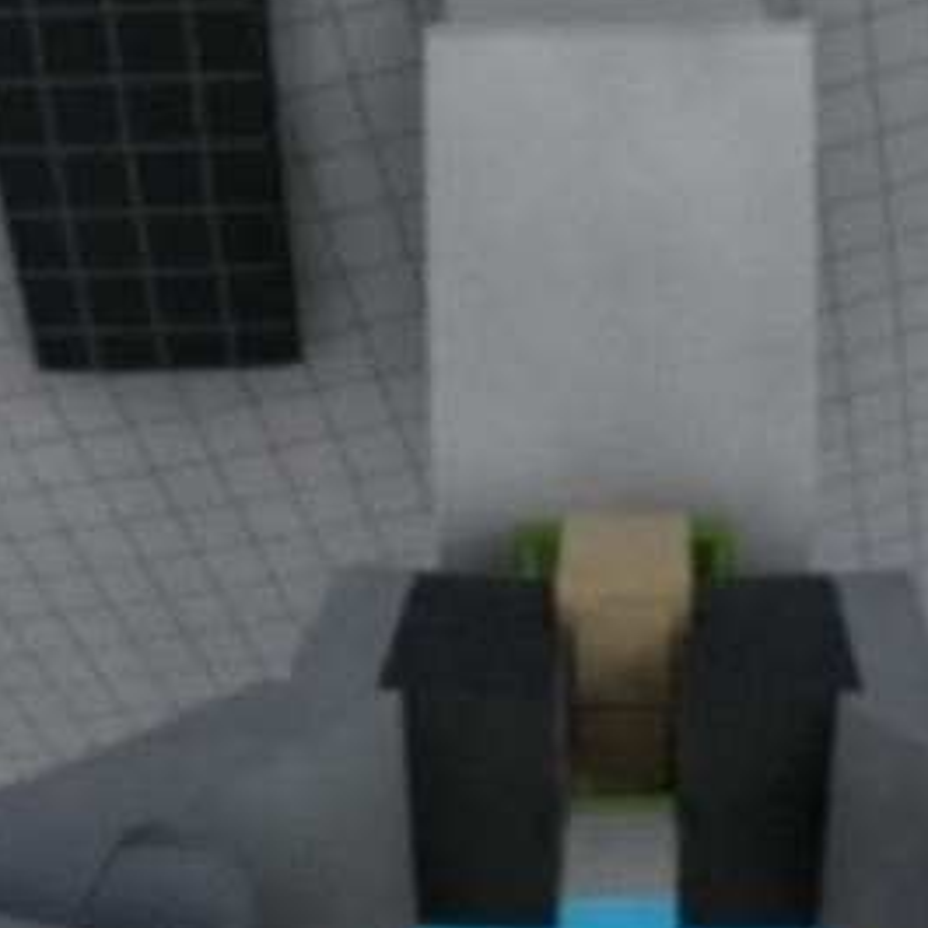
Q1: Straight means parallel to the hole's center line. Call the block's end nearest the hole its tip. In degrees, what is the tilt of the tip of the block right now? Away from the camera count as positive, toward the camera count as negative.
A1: -5°
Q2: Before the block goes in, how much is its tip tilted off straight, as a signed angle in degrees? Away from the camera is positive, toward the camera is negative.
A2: -5°
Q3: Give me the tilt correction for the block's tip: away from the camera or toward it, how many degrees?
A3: Away from the camera, 5°
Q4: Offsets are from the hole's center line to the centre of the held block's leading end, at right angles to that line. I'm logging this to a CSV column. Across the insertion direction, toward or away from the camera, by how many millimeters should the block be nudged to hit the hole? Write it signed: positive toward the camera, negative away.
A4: -7.7
